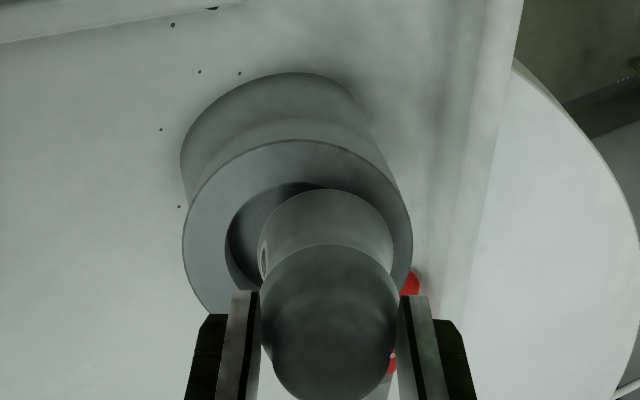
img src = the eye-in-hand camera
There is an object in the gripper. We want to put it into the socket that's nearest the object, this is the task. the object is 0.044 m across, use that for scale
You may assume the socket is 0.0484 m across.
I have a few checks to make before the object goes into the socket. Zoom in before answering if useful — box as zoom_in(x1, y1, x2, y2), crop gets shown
zoom_in(110, 40, 470, 400)
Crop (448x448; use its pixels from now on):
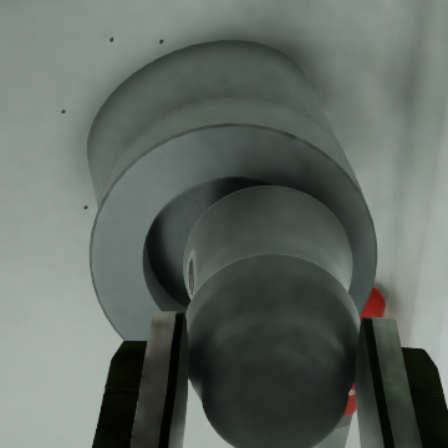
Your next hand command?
Swing the object's rear end 4° away from the viewer, pivoting on its leading end. Move the object 8.8 mm to the left. Then push it straight in.
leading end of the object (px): (267, 264)
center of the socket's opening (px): (234, 262)
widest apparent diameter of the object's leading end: 168 px
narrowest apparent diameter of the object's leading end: 156 px
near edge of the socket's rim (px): (228, 176)
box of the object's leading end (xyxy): [183, 184, 351, 341]
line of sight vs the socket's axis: 25°
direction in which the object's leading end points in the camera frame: [-0.01, -0.29, 0.96]
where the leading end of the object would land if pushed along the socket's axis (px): (267, 259)
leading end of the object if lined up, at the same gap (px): (234, 268)
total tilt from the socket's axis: 4°
